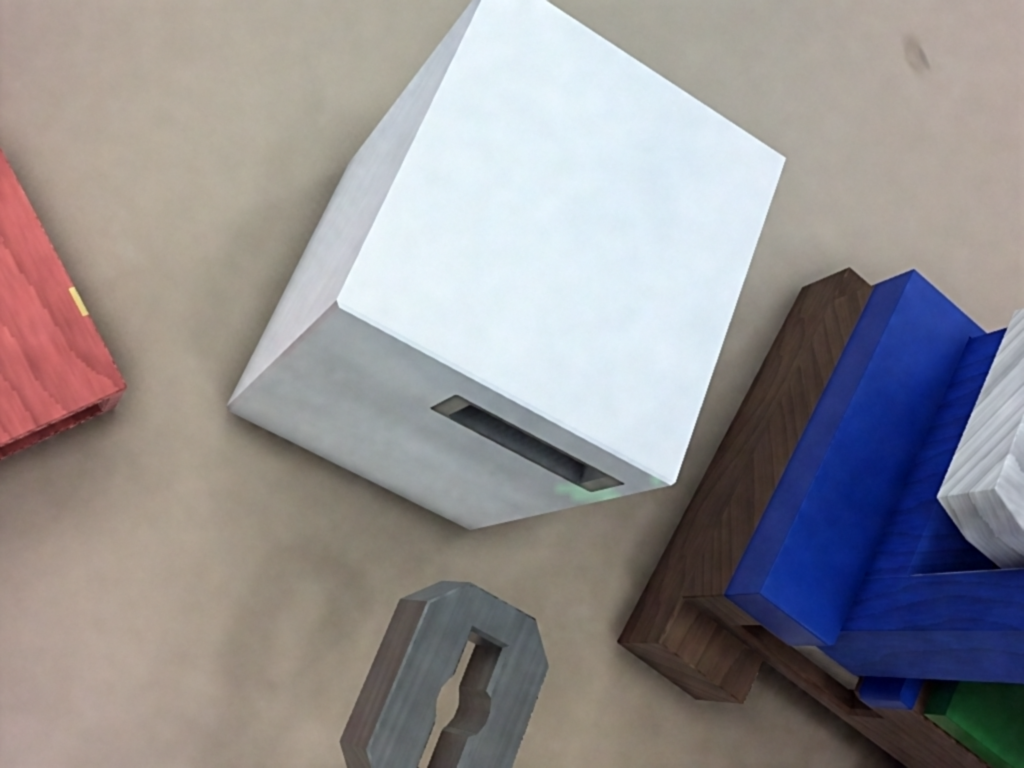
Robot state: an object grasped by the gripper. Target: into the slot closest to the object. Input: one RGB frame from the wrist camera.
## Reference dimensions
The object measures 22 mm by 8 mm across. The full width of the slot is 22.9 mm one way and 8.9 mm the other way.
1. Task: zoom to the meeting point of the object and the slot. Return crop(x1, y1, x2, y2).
crop(260, 278, 750, 768)
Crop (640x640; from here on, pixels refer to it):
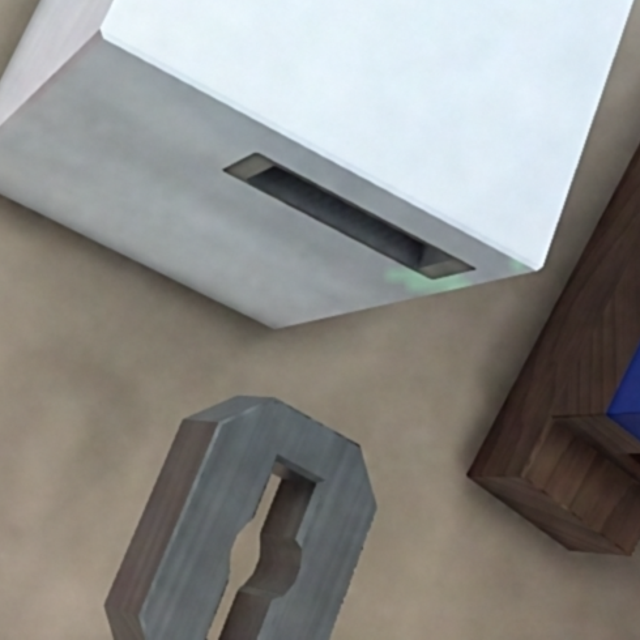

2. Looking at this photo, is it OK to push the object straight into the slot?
Not yet. Turn the object 11.8° counterclockwise, as seen from its rear end. Move the object 2.9 mm left and 2.9 mm closer to the camera. Then slide it straight in.

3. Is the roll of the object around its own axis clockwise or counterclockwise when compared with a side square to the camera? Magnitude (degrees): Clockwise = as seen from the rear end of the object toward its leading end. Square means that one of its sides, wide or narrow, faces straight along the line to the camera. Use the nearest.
Clockwise, 32.0°
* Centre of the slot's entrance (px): (348, 219)
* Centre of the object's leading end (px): (298, 420)
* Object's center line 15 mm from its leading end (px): (245, 554)
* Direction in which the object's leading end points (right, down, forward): [0.36, -0.86, 0.37]
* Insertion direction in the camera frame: [0.35, -0.87, 0.35]
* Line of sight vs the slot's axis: 72.2°
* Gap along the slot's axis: 22.0 mm
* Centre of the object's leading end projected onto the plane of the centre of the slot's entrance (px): (369, 236)
